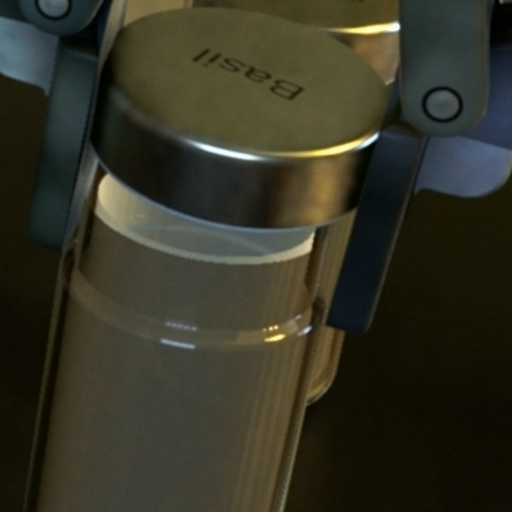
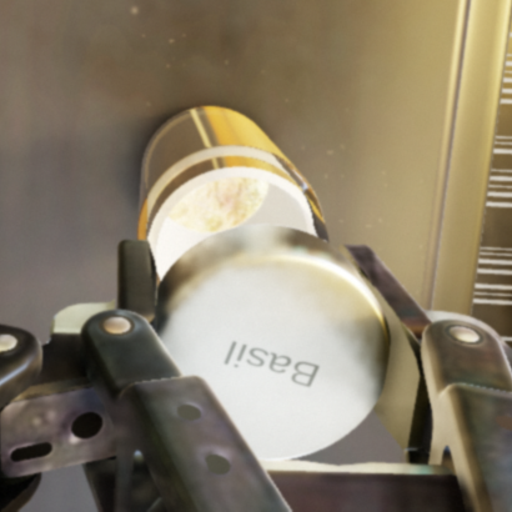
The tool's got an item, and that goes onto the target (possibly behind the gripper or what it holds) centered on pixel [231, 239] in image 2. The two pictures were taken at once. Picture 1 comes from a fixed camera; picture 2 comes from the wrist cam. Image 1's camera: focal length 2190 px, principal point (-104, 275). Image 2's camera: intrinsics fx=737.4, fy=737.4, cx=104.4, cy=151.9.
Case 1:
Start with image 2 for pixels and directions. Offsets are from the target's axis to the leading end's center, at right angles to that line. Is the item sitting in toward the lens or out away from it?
out
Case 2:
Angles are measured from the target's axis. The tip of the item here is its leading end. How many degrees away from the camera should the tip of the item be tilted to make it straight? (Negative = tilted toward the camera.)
7°
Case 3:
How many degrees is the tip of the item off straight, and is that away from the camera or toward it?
7°, toward the camera
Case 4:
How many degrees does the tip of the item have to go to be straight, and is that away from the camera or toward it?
7°, away from the camera
